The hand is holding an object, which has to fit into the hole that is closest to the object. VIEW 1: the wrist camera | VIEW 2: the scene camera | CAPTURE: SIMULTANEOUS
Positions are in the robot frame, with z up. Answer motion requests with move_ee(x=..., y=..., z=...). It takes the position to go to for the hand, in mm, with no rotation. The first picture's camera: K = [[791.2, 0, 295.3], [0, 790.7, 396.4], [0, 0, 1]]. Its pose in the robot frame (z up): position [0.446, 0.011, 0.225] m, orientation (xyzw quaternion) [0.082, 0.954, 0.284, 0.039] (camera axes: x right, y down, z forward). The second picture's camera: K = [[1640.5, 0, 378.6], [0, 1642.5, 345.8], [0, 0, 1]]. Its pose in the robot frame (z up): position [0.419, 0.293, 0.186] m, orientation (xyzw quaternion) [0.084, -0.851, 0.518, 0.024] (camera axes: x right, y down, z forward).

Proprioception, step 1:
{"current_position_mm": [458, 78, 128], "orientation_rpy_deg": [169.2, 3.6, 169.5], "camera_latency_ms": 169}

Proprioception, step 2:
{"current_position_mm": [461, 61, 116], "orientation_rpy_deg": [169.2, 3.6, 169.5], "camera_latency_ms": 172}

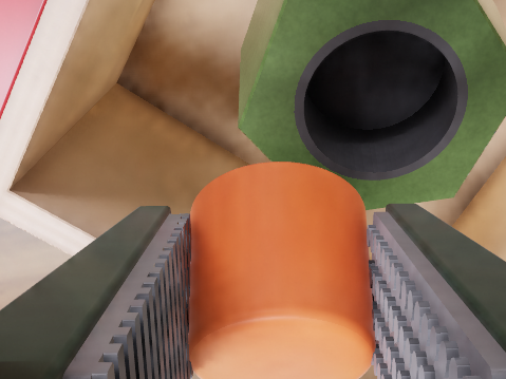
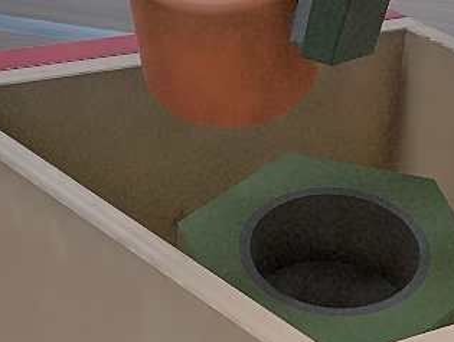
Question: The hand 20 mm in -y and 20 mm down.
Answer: move_ee(x=461, y=41, z=96)
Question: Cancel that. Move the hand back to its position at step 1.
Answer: move_ee(x=458, y=78, z=128)
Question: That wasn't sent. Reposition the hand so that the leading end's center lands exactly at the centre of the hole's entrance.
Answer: move_ee(x=442, y=54, z=84)
